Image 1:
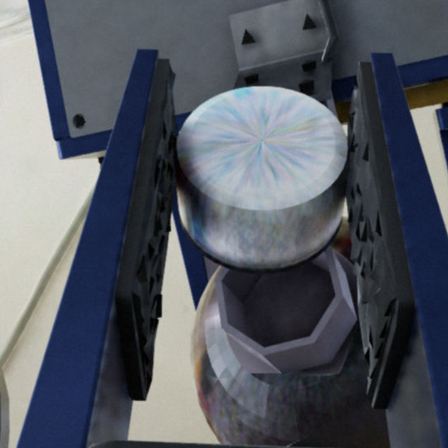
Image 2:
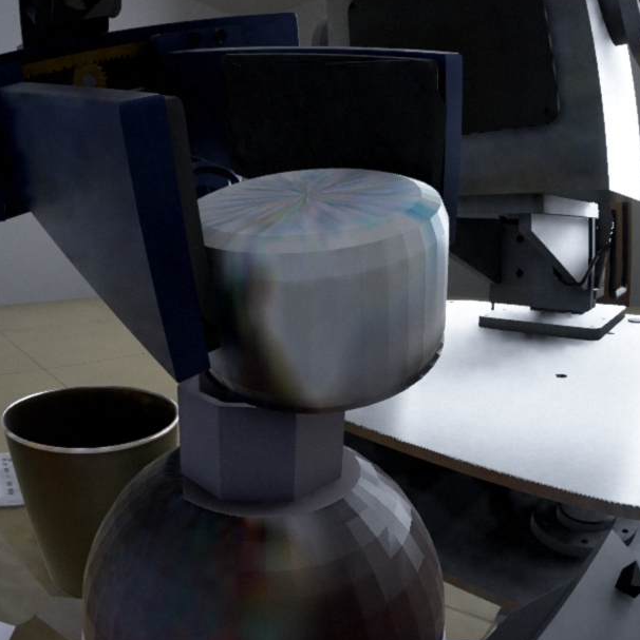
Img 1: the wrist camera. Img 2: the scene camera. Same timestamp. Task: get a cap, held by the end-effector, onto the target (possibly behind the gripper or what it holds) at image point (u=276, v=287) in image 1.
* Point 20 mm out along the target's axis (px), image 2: (262, 250)
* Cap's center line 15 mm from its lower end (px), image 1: (260, 153)
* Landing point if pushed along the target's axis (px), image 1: (273, 225)

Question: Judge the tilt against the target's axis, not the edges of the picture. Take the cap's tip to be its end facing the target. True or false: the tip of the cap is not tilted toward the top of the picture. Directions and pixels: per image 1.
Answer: True
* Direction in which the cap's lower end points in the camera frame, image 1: [0.04, 0.69, 0.73]

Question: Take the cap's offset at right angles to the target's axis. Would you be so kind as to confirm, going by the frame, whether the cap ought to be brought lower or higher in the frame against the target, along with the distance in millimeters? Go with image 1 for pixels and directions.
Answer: Lower, 13.5 mm

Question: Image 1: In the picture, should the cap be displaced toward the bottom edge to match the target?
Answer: Yes
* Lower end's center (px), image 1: (260, 205)
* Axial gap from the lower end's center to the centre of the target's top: 9.8 mm
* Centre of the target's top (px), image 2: (263, 378)
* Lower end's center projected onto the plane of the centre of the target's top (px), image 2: (318, 402)
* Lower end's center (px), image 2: (320, 331)
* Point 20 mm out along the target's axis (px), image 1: (246, 249)

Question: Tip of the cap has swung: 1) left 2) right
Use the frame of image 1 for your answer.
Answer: 1

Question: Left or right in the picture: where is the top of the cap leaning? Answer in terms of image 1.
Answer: Right

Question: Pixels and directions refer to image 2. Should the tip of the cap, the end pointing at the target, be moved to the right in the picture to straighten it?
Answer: No
